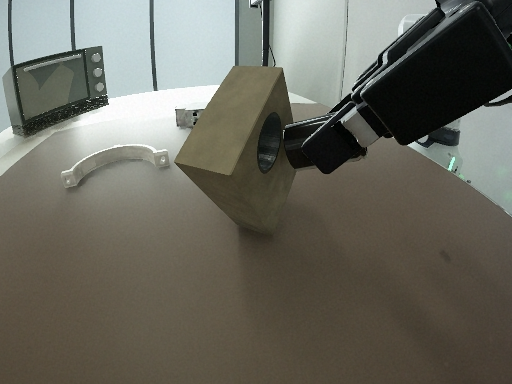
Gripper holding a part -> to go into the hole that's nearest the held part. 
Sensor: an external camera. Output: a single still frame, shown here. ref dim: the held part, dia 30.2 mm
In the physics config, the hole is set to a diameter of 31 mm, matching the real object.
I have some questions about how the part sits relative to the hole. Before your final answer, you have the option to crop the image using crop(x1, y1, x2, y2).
crop(230, 100, 330, 200)
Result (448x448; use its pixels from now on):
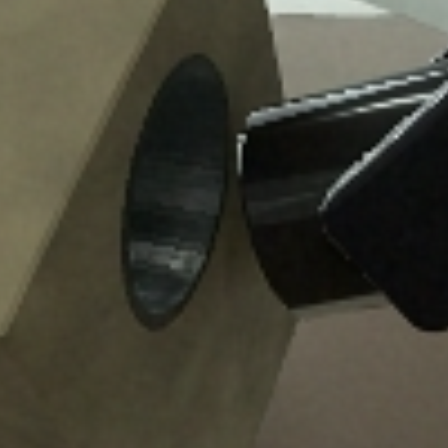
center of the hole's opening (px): (181, 193)
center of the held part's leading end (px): (282, 214)
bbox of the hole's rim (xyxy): [129, 71, 225, 313]
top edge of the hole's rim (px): (203, 72)
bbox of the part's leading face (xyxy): [234, 109, 323, 321]
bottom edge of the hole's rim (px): (159, 313)
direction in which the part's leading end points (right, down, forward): [-0.85, 0.14, 0.51]
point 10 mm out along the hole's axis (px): (257, 207)
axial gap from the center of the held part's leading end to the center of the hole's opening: 8.5 mm
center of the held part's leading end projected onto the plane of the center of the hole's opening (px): (225, 203)

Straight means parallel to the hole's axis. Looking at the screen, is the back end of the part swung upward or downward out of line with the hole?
upward

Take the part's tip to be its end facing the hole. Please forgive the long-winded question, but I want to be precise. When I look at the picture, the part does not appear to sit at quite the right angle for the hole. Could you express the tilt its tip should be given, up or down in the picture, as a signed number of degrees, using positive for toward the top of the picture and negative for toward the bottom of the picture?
+23°

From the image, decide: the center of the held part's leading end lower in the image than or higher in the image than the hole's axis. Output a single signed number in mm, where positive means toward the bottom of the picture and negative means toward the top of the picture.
0.2

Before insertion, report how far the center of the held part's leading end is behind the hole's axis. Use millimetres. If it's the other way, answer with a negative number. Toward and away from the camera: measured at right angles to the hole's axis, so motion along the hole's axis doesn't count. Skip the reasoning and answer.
18.0

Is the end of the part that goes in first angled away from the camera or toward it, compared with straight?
away

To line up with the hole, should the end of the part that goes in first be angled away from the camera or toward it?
toward
